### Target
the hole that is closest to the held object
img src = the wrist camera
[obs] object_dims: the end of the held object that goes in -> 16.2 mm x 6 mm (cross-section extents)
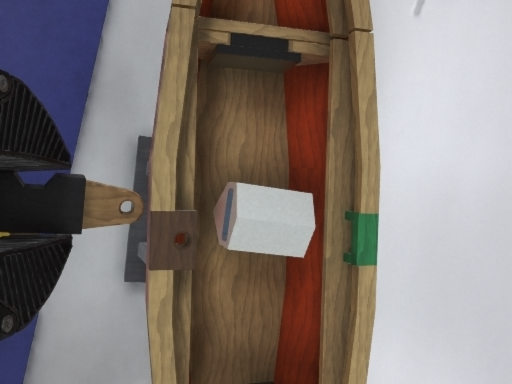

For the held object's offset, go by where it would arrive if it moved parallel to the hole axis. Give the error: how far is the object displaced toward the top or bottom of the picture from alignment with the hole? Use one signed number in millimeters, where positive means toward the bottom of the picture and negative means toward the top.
+1.5 mm
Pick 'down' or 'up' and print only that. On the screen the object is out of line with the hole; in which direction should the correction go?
up
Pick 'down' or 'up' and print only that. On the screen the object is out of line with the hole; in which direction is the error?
down
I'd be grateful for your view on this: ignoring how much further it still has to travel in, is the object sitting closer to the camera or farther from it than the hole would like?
farther
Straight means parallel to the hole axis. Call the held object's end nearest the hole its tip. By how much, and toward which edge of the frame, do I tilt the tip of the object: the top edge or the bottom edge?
4° toward the bottom edge
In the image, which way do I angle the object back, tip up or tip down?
Tip down
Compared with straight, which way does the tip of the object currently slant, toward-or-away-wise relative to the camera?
Away from the camera
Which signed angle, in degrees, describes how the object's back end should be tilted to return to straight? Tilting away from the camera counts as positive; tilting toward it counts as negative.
+7°
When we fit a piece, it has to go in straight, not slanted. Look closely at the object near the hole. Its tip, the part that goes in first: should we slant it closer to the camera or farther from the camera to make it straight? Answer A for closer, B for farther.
A
